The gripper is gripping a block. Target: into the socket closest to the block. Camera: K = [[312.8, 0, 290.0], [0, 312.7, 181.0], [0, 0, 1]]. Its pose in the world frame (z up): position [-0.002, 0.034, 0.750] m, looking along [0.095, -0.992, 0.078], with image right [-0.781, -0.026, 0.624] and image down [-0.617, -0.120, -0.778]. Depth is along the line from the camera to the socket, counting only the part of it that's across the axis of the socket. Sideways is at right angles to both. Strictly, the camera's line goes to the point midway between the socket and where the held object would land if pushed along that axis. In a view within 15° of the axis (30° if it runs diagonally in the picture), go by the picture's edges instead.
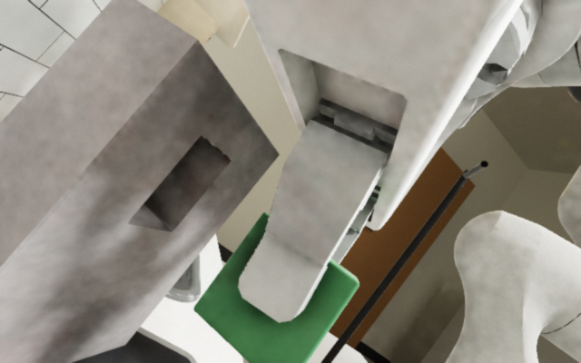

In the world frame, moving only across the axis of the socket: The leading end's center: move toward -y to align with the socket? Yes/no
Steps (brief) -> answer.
Move toward the bottom of the picture ≈ -5.3 mm, along [0.04, 0.19, -0.98]
Move further from the camera ≈ -5.9 mm, along [-0.23, -0.95, -0.19]
y: -5.3 × 0.19 + -5.9 × -0.95 = 4.6 mm
Final answer: no
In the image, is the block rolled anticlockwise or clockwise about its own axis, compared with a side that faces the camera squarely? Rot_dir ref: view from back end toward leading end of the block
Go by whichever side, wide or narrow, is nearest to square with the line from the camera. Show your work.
Across its leading end, its midline runs from (208, 303) to (272, 215)
Square to the camera, that would run from (204, 304) to (274, 218)
So it's rolled about 12° anticlockwise
Final answer: anticlockwise
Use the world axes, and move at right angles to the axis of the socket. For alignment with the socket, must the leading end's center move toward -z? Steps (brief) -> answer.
Move toward the bottom of the picture ≈ -5.3 mm, along [0.04, 0.19, -0.98]
Move further from the camera ≈ -5.9 mm, along [-0.23, -0.95, -0.19]
z: -5.3 × -0.98 + -5.9 × -0.19 = 6.3 mm
Final answer: no
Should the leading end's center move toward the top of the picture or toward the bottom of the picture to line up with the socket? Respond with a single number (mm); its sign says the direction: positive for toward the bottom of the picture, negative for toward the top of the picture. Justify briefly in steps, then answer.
Leading end at (241, 259), socket at (185, 188)
Gap along the axis ≈ 33.2 mm
Pushed straight in, it lands at (181, 203)
Its miss has a component of 14.4 px toward the bottom of the picture
Scale that way ≈ 2.7 px/mm
Offset = 14.4 / 2.7 = 5.3 mm
Final answer: -5.3
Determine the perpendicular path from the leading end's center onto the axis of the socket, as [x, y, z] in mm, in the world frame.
[1.1, 4.6, 6.4]
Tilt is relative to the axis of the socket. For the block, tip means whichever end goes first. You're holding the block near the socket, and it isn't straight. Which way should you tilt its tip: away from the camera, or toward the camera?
away
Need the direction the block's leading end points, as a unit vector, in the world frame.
[0.98, -0.19, -0.05]
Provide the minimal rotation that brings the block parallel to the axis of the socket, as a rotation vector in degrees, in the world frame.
[-1, -3, -2]
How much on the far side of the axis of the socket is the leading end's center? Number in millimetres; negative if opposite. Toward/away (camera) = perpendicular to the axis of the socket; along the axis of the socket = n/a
5.9
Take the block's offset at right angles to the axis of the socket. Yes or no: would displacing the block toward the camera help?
Yes
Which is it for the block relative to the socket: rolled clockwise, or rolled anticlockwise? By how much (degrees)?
0°
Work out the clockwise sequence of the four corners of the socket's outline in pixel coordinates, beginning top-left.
(201, 134), (231, 159), (172, 232), (126, 223)
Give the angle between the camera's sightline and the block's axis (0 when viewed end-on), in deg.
75°
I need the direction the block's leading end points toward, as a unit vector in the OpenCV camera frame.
[-0.79, -0.55, 0.28]
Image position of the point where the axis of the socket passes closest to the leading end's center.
(247, 244)
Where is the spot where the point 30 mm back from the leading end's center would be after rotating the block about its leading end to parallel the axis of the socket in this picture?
(305, 319)
